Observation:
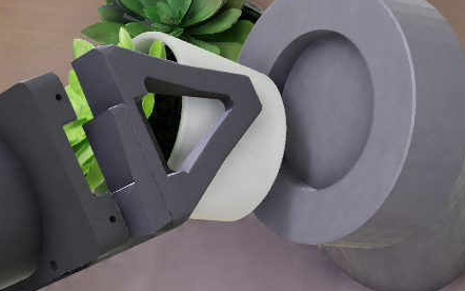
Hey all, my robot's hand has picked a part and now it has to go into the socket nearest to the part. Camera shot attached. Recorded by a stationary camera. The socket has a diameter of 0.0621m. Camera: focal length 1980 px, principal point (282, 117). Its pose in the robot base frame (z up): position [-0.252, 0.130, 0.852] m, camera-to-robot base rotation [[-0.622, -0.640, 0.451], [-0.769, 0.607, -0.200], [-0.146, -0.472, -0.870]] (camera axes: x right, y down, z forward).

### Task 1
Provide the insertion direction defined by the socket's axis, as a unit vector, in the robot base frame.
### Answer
[-0.20, -0.64, -0.75]
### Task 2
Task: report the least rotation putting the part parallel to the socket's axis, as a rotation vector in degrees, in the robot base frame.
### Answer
[1, -8, 7]
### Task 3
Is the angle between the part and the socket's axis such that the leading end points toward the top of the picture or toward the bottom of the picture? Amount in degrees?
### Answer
5.5 degrees down
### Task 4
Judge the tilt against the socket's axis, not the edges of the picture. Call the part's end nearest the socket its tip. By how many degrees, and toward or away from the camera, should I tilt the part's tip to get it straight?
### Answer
9.0 degrees, away from the camera.
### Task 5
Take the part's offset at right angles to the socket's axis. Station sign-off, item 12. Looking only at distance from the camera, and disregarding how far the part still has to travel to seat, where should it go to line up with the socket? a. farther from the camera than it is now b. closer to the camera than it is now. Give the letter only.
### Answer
b
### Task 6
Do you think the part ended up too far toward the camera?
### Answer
No
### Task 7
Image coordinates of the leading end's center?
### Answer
(244, 147)
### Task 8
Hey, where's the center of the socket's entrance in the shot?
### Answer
(315, 109)
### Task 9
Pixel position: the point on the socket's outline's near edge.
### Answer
(373, 116)
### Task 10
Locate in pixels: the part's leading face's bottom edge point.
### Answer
(228, 220)
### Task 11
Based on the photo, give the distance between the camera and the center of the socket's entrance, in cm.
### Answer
76.1 cm
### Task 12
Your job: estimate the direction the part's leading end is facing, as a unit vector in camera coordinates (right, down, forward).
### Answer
[0.80, 0.20, 0.56]
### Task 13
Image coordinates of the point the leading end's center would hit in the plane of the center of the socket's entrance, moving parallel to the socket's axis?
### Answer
(258, 148)
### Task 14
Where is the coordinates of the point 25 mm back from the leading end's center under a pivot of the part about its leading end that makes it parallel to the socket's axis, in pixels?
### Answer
(196, 141)
